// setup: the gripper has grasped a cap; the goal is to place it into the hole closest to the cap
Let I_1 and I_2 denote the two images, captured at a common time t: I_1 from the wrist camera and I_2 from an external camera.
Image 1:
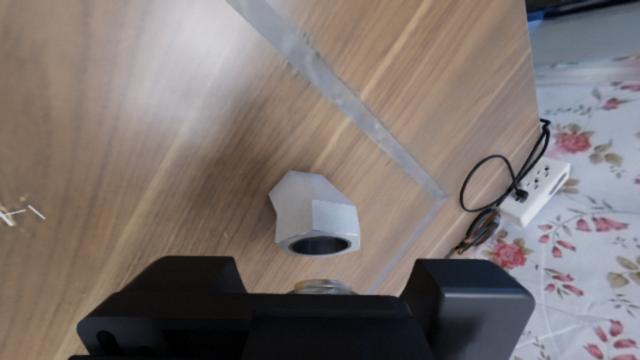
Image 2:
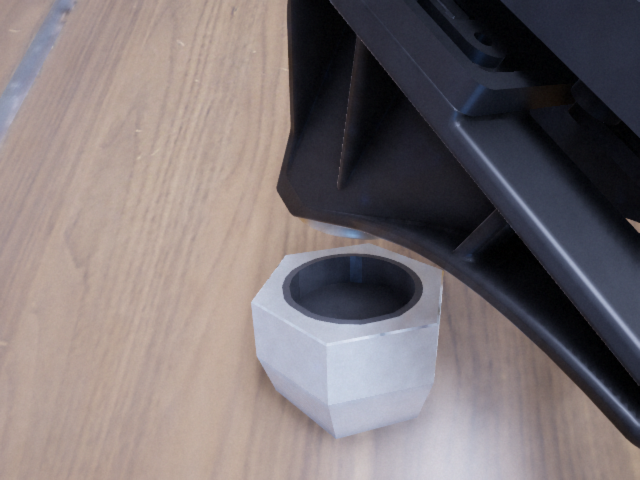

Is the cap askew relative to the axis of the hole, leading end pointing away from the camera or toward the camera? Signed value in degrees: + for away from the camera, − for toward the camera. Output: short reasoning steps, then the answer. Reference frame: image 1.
If it were straight, the cap would be seen about 83° from end-on
It's seen about 78° from end-on
Its rear end leans 83 - 78 = 5° toward the camera, so its leading end points away from the camera
Answer: +5
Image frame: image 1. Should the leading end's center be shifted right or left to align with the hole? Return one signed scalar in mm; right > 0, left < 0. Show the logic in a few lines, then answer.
Leading end at [323, 286], hole at [320, 247]
Gap along the axis ≈ 28.0 mm
Pushed straight in, it lands at [321, 246]
Its miss has a component of 0.9 px right
Scale that way ≈ 1.26 px/mm
Offset = 0.9 / 1.26 = 0.7 mm
Answer: -0.7
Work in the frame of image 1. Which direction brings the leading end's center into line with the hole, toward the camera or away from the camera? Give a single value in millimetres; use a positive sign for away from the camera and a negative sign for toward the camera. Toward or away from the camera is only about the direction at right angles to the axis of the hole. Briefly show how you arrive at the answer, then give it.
Image 1: leading end at [323, 286], hole at [320, 247]
Image 2: leading end at [353, 214], hole at [351, 284]
Let g be the gap along the axis, d the offset away from image 1's camera, and s the offset to the right in image 1
s ≈ 0.7 mm
In image 1 it looks 26.3 mm out along the axis: 0.96 g + 0.28 d = 26.3
In image 2 it looks 0.7 mm across the axis (right is positive): -0.66 d - 0.75 s = 0.7
Solving: g = 27.9 mm, d = -1.9 mm
Answer: +1.9
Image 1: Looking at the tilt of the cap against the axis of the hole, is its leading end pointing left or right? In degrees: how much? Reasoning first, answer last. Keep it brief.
Leading end at [323, 286]
10 mm back along its center line: [323, 302]
If it were straight, that would be at [324, 302]
The difference has a component of 1.1 px left
At about 1.48 px/mm, that's 1.1 / 1.48 = 0.7 mm
Its rear end leans asin(0.7 / 10) = 4° that way, so its leading end points right
Answer: 4 degrees right
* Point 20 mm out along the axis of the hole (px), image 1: [321, 274]
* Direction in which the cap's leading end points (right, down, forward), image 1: [0.03, -0.76, 0.65]
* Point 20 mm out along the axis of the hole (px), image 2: [351, 233]
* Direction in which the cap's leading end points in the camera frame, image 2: [-0.08, 0.90, 0.44]
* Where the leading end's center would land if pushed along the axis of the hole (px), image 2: [353, 287]
